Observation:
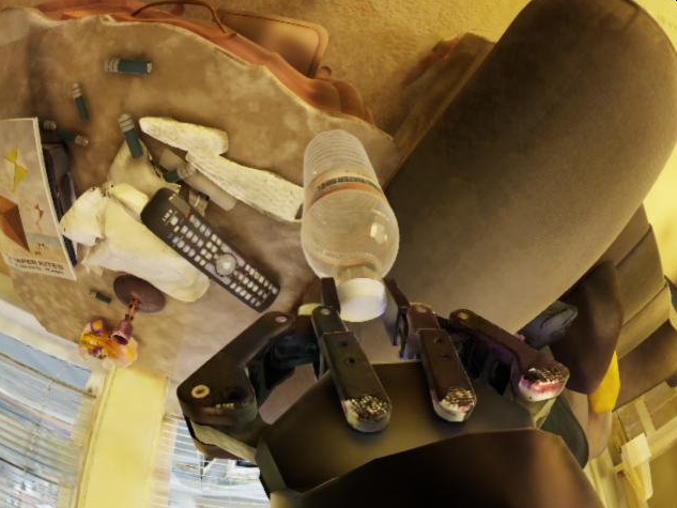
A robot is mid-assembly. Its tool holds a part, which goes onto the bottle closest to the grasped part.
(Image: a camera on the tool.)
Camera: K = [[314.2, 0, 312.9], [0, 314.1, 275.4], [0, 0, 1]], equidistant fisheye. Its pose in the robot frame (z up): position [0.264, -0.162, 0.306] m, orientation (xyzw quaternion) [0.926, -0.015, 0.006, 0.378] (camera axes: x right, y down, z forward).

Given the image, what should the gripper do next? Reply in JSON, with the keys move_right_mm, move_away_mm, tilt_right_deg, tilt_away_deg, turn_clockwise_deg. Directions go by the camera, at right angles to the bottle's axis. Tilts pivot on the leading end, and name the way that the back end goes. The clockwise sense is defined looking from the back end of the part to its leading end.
{"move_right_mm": 0.6, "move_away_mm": 1.6, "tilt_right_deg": 2, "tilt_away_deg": -10, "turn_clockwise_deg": 0}

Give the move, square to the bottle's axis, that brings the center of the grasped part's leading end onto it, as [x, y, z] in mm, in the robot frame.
[0.9, -1.4, 0.0]

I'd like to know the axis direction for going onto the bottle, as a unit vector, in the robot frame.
[0.00, 0.00, -1.00]

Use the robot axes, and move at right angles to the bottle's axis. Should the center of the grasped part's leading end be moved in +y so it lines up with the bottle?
no

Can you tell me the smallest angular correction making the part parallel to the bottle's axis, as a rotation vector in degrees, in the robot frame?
[-11, 0, 0]

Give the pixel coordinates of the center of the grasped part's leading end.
(358, 292)

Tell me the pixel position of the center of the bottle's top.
(359, 289)

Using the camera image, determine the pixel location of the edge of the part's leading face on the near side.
(356, 278)

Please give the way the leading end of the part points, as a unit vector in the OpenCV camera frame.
[-0.02, -0.82, 0.57]

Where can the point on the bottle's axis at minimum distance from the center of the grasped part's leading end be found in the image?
(360, 294)

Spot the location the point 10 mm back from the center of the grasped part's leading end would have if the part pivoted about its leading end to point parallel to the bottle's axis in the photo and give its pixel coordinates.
(361, 307)

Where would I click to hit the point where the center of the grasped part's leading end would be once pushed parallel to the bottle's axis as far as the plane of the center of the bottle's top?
(358, 288)
